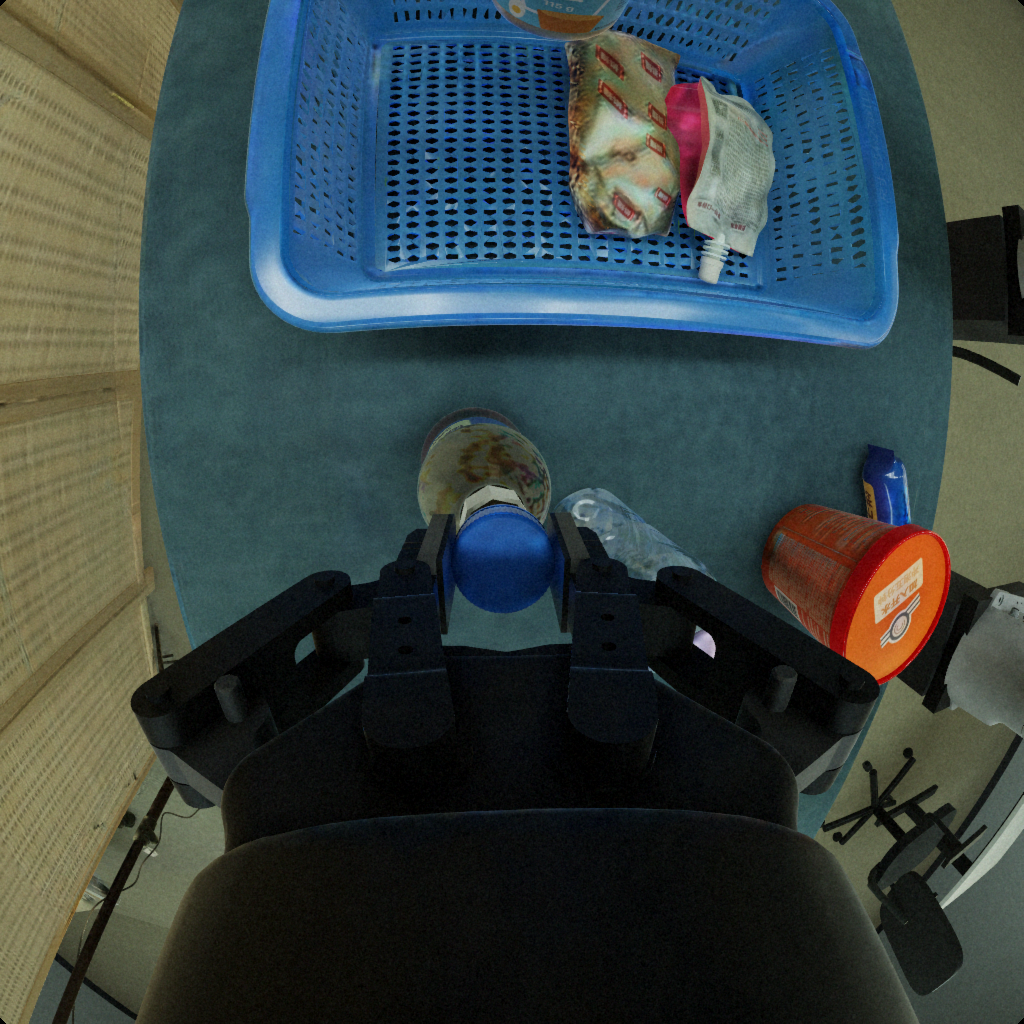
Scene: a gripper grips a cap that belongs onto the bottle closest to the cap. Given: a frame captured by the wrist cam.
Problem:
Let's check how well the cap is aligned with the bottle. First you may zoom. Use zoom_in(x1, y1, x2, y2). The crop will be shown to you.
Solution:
zoom_in(400, 460, 570, 630)
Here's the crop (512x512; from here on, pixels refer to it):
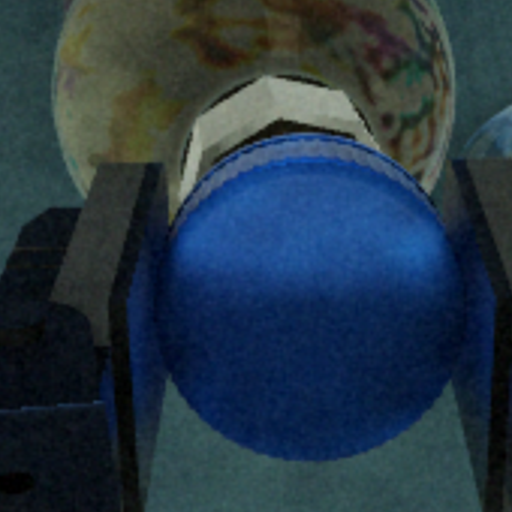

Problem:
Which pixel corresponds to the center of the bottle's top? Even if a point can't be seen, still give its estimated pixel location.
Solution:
(293, 212)

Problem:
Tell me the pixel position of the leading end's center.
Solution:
(307, 278)

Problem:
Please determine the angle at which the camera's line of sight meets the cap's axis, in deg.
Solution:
11°

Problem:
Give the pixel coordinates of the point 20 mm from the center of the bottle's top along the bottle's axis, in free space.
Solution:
(314, 275)

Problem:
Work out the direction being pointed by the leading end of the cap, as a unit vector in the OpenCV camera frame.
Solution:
[-0.04, -0.12, 0.99]

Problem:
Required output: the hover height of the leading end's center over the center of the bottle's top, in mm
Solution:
13 mm

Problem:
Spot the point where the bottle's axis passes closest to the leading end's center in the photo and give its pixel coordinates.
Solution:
(307, 252)

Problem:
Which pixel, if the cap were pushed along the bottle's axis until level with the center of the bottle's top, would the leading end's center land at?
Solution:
(294, 236)

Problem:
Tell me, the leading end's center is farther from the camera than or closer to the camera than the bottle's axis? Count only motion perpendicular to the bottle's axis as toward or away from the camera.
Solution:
Farther

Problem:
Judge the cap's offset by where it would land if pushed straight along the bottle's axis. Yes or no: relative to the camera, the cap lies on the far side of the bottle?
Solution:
Yes

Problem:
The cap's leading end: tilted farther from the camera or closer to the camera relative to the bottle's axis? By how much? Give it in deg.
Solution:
Farther, 11°

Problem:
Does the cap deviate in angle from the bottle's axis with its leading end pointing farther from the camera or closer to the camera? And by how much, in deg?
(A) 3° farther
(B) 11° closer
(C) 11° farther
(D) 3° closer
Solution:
C

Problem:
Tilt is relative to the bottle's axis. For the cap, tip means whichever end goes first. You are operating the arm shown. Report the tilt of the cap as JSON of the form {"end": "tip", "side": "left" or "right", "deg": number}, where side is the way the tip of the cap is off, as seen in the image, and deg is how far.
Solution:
{"end": "tip", "side": "right", "deg": 2}

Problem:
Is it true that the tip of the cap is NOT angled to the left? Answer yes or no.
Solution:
yes

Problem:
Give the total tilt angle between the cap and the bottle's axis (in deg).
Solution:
11°
